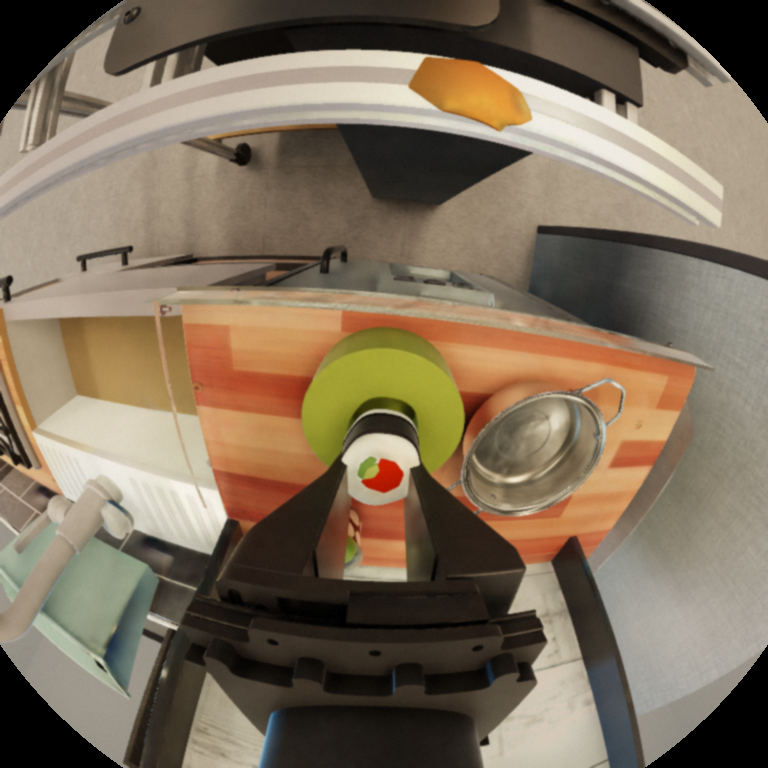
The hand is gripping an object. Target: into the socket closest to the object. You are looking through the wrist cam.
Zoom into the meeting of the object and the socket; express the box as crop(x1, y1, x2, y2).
crop(300, 380, 460, 540)
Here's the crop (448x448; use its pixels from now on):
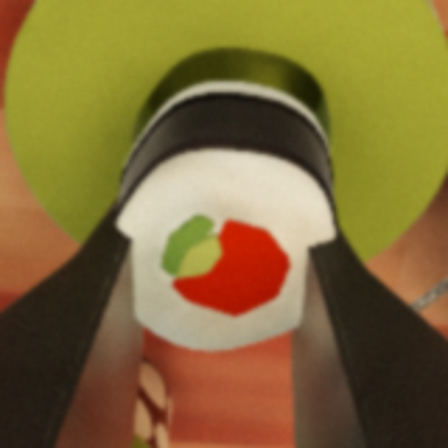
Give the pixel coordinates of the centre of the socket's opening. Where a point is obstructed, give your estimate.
(231, 132)
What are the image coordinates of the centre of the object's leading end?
(227, 170)
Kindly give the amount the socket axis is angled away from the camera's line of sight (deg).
34
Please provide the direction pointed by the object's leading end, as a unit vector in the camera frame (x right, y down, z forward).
[0.02, -0.26, 0.97]
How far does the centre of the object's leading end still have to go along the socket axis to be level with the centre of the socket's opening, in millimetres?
11.8 mm
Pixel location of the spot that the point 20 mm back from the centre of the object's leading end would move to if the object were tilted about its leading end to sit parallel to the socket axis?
(223, 249)
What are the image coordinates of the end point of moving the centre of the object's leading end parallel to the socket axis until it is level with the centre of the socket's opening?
(228, 131)
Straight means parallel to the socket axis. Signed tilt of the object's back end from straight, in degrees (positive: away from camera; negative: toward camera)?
-11°
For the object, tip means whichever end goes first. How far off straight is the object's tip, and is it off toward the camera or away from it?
11°, away from the camera
